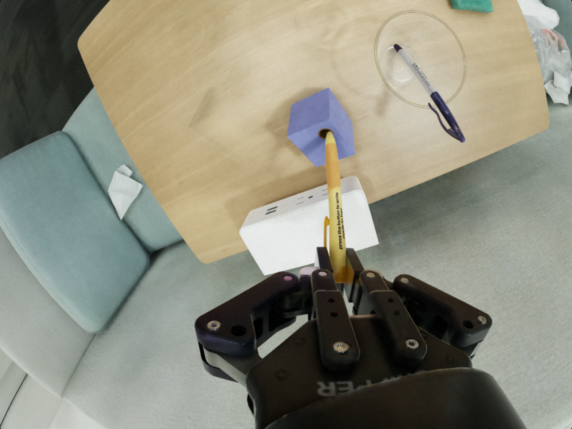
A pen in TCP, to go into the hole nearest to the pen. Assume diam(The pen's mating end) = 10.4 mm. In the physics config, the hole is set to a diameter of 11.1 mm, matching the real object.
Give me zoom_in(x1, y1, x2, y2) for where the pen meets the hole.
zoom_in(270, 90, 370, 190)
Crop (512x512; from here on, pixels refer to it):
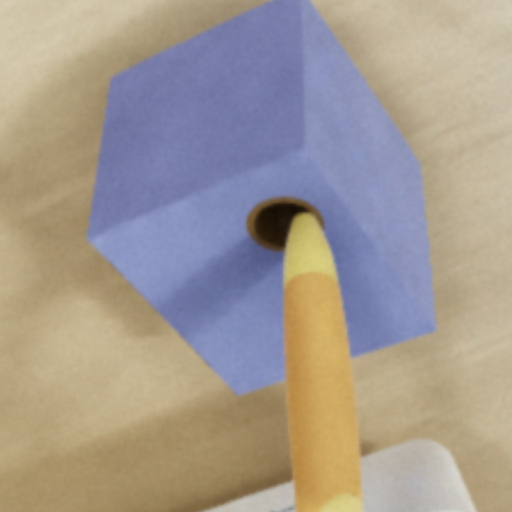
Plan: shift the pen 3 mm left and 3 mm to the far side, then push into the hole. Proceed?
No. Swing the pen's back end 4° left and 3° to the near side, pivoting on its leading end. Then make that move, and push it straight in.
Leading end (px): (304, 219)
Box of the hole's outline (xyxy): [254, 202, 316, 246]
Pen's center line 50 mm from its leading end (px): (325, 460)
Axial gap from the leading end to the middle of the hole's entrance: 2 mm
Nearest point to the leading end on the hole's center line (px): (285, 230)
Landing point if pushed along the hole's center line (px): (304, 213)
